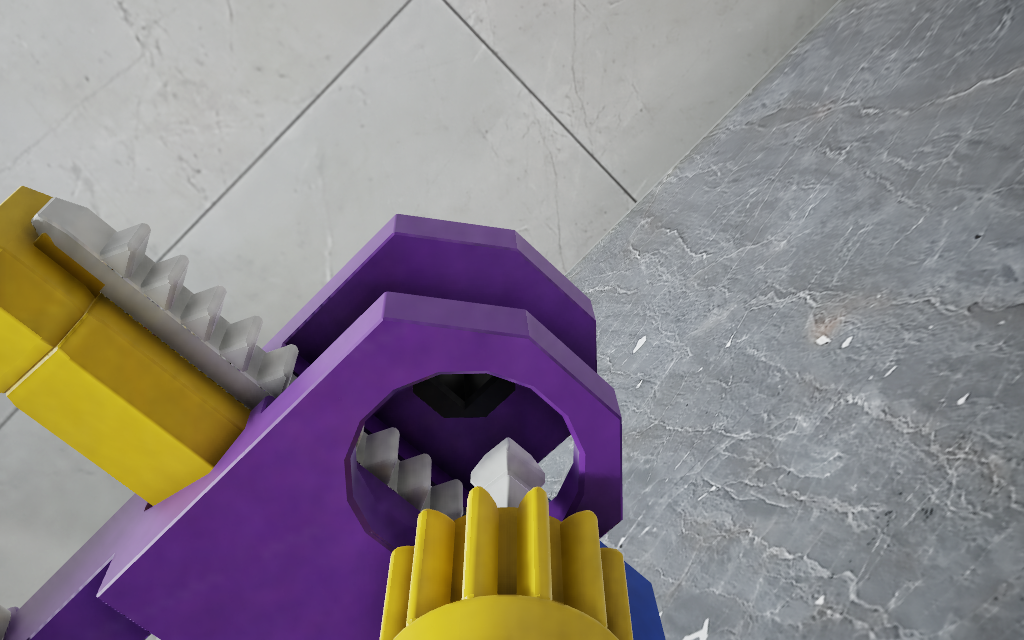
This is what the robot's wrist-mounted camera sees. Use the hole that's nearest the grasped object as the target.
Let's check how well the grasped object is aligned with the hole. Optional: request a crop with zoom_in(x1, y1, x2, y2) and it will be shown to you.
zoom_in(270, 210, 680, 620)
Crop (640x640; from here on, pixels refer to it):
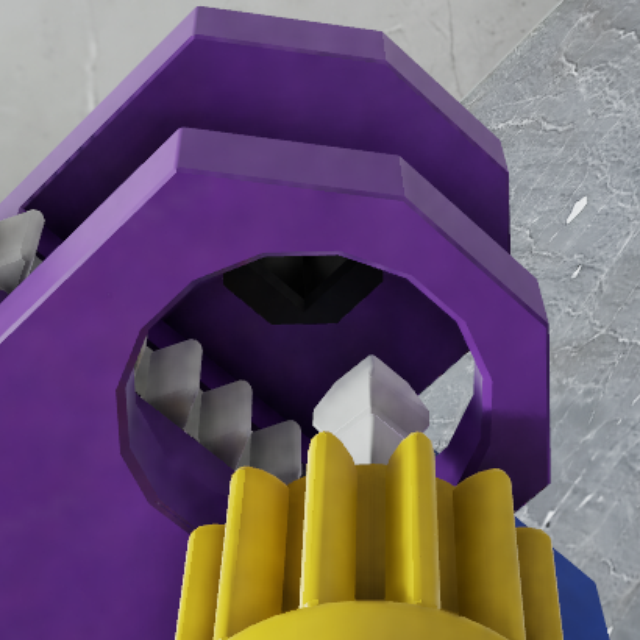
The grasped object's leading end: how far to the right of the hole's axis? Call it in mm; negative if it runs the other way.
5
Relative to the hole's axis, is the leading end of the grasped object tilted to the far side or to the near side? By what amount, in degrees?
5.3 deg to the near side
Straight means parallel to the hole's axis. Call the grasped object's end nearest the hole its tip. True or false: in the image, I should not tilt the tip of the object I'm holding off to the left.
False
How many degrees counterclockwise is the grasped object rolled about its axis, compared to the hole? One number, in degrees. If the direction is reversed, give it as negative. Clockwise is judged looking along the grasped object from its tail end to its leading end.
0.7
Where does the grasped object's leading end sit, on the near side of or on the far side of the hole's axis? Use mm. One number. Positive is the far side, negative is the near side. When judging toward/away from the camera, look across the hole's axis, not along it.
2
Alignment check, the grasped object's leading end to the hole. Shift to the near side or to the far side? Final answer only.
near side
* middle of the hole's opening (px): [302, 253]
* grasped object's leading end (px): [371, 382]
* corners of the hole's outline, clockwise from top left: [244, 253], [302, 201], [359, 252], [301, 303]
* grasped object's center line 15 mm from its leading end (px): [370, 501]
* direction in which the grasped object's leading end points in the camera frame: [0.00, -0.51, 0.86]
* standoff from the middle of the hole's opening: 20 mm
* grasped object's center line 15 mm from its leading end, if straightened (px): [380, 487]
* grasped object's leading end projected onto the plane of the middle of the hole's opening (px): [361, 271]
